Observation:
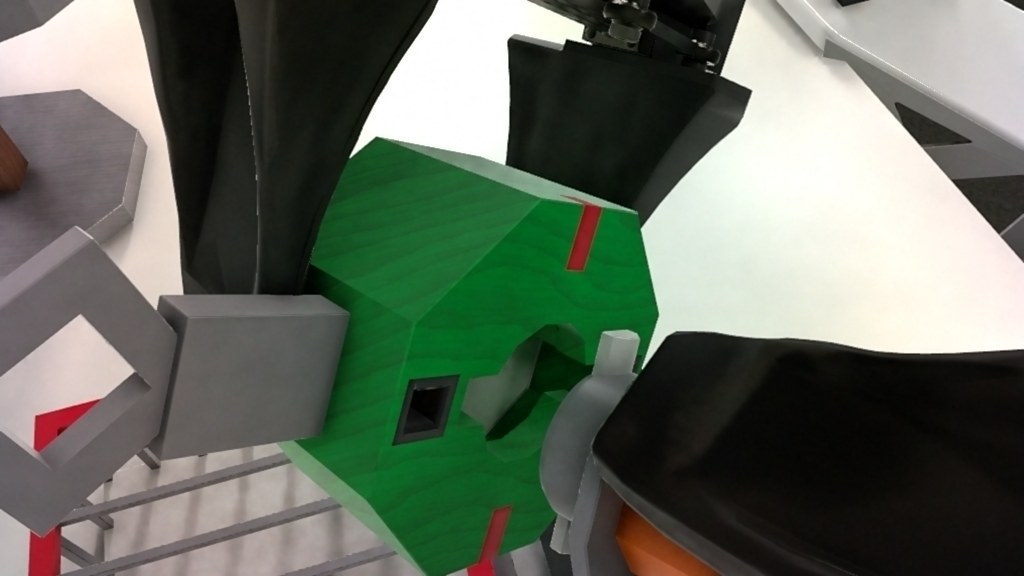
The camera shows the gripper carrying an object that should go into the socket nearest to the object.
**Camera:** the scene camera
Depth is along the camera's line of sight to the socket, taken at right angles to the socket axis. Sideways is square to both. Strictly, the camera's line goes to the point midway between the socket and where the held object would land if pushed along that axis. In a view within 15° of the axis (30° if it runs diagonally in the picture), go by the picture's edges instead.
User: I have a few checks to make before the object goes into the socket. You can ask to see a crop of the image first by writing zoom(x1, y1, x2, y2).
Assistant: zoom(280, 146, 710, 576)
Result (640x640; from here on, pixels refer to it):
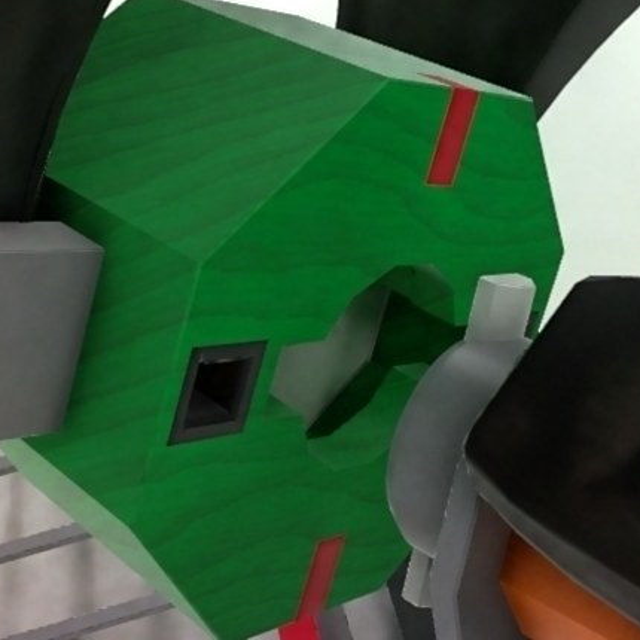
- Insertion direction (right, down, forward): [-0.72, -0.34, 0.60]
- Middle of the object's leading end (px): [449, 431]
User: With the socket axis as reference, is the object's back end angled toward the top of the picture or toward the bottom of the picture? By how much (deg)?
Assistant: Up, 4 degrees
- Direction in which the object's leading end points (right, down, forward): [-0.75, -0.27, 0.60]
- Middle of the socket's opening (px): [382, 367]
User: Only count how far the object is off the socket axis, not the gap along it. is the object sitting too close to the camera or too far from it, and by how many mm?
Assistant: too close to the camera, 4.9 mm
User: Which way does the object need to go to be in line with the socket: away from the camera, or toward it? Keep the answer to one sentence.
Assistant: It needs to go away from the camera.
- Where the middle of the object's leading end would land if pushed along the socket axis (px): [351, 374]
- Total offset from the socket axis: 5.5 mm
